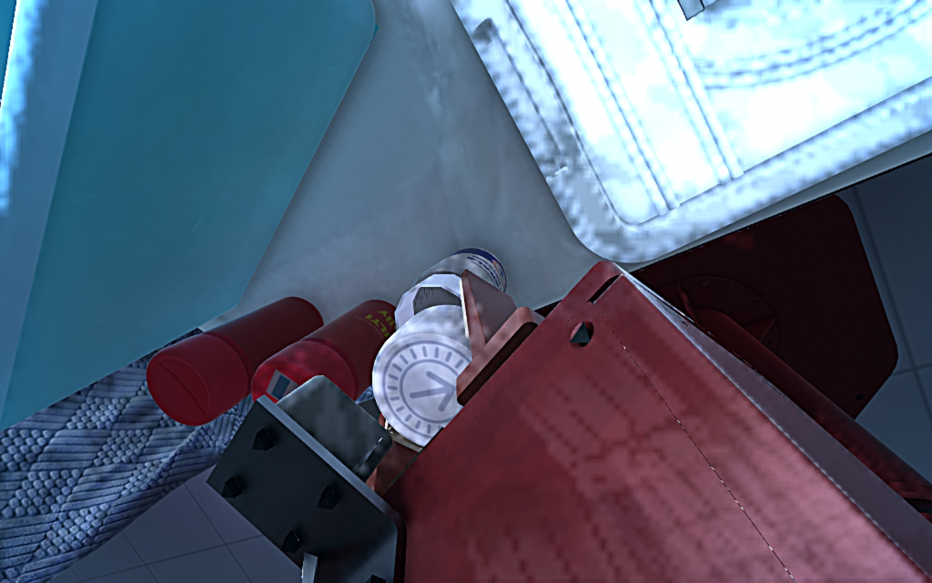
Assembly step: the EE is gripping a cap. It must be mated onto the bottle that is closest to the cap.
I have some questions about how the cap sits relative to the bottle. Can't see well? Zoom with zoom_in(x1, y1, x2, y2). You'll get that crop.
zoom_in(300, 180, 590, 470)
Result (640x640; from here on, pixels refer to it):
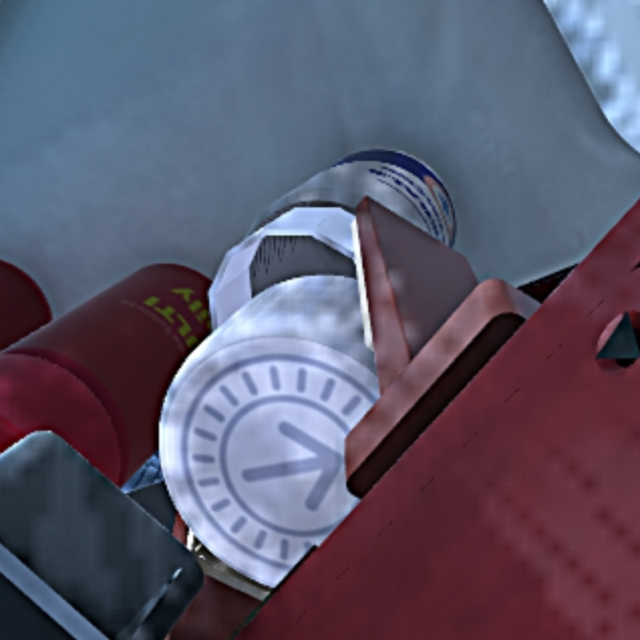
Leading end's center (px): (335, 401)
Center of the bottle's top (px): (296, 318)
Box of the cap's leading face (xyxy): [213, 274, 467, 518]
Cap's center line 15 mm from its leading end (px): (310, 440)
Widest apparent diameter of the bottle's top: 187 px
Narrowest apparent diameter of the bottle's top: 165 px
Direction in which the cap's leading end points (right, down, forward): [0.24, -0.25, 0.94]
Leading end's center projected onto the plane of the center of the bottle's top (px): (375, 336)
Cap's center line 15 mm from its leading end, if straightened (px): (310, 442)
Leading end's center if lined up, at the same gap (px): (242, 377)
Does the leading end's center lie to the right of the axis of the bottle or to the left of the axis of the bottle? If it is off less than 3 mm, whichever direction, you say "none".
Right
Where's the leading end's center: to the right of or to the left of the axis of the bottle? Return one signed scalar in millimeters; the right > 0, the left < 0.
17.5
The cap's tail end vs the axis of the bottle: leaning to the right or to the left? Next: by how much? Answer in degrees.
0°
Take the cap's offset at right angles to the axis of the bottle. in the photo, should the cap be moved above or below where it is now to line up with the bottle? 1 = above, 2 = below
1
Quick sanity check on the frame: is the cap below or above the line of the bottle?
Below
